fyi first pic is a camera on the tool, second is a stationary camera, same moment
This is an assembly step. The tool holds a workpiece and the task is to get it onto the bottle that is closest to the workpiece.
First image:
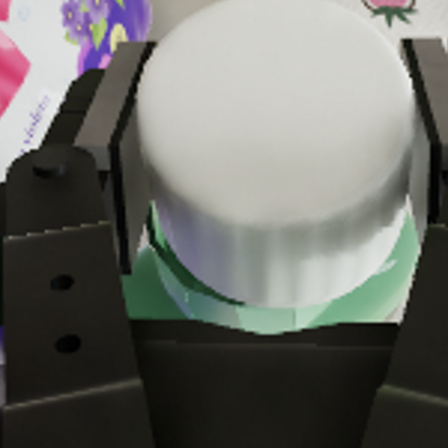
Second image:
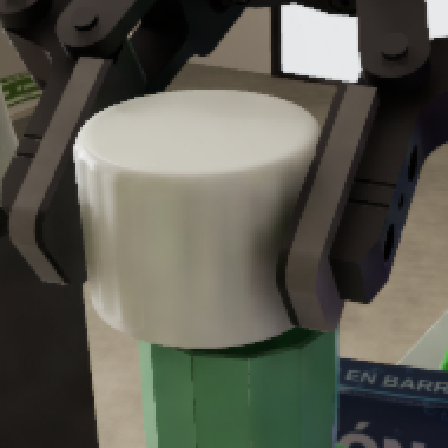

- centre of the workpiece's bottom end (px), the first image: (279, 190)
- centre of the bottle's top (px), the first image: (245, 196)
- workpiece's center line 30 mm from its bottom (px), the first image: (275, 106)
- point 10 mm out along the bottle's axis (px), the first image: (243, 175)
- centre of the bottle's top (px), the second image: (238, 307)
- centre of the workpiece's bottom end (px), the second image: (207, 288)
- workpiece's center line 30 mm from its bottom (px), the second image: (199, 136)
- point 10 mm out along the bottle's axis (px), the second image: (237, 258)
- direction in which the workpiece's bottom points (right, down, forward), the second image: [0.03, 0.87, 0.49]
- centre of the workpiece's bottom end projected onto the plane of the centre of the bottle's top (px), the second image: (208, 303)
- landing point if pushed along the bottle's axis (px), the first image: (279, 196)
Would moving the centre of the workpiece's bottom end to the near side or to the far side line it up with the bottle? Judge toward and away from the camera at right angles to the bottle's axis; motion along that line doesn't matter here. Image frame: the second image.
near side
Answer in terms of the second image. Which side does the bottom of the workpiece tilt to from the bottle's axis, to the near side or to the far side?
far side
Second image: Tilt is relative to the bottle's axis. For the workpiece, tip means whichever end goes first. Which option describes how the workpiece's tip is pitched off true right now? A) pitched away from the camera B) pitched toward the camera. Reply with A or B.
A
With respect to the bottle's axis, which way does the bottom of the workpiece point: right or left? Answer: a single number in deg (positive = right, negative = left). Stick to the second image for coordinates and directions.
0
